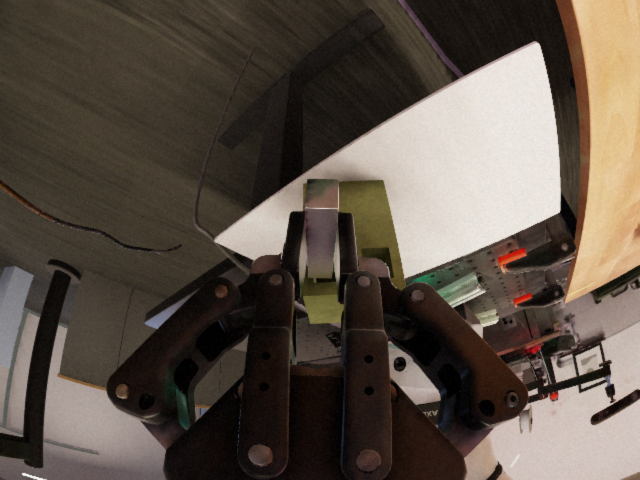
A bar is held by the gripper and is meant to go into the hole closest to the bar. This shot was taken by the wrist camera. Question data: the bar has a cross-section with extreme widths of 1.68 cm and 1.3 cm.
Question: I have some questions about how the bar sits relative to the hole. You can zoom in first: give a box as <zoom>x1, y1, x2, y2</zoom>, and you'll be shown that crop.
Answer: <zoom>250, 170, 380, 300</zoom>
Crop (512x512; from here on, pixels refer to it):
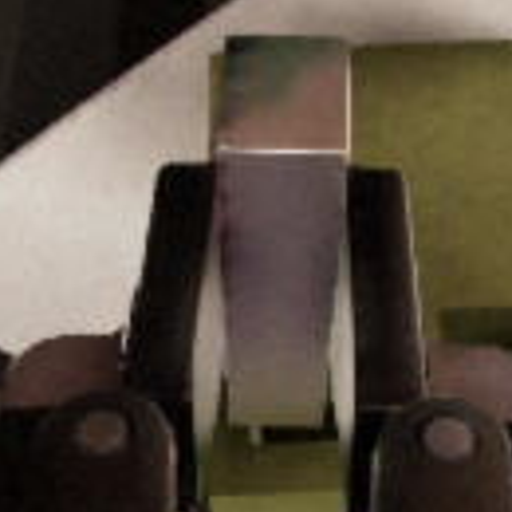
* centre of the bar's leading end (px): x=277, y=375
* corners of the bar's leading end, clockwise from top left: x=235, y=324, x=323, y=327, x=322, y=429, x=228, y=426
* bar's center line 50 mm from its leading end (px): x=281, y=143
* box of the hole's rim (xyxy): [247, 314, 369, 444]
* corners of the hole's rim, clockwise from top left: x=247, y=319, x=359, y=314, x=369, y=438, x=250, y=444
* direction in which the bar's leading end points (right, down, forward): [-0.01, 0.56, 0.83]
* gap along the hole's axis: 0.004 m
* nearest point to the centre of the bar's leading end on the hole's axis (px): x=306, y=365
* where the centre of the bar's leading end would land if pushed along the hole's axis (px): x=278, y=387
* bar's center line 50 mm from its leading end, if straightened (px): x=254, y=150
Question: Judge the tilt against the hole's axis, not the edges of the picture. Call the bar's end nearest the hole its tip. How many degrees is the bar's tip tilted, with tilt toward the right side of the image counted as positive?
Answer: -3°
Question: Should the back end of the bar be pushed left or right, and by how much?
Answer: Left, 3°
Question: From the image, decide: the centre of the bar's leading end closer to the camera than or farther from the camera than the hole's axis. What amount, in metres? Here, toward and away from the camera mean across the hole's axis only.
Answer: closer, 0.001 m
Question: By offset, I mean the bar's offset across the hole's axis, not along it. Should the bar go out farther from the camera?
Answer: Yes
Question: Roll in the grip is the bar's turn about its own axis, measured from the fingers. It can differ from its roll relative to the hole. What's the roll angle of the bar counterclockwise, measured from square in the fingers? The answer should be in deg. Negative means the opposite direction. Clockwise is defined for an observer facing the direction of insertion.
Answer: -1
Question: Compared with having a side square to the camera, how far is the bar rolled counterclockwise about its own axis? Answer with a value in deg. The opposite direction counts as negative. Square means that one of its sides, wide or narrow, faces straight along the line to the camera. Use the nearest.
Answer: -1
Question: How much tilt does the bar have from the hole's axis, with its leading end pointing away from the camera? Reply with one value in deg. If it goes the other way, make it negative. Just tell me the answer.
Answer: -1
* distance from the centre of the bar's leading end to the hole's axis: 0.004 m
